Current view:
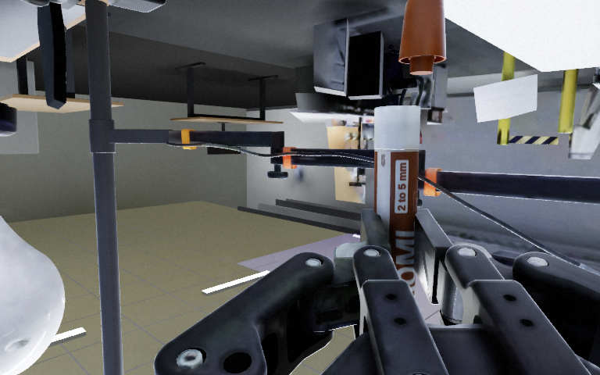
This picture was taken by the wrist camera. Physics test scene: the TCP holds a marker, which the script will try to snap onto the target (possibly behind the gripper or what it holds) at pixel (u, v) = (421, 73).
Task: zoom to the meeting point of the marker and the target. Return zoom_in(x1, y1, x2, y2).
zoom_in(310, 50, 460, 200)
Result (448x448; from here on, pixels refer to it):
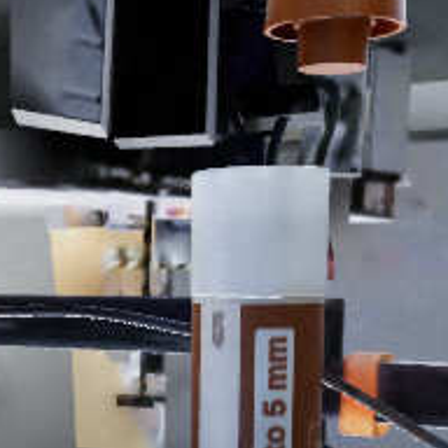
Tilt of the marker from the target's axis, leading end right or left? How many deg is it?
left, 1.1°
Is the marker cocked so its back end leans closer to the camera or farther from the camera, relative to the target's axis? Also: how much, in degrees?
farther, 0.4°
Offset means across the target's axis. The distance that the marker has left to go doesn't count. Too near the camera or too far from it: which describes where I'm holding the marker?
Too near the camera.
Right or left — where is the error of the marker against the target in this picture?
Left
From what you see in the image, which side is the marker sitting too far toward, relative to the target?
The left
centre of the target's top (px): (332, 69)
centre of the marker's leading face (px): (260, 171)
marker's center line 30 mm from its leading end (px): (255, 394)
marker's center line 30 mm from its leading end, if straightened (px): (251, 394)
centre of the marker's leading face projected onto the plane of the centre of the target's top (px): (264, 59)
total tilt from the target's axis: 1.1°
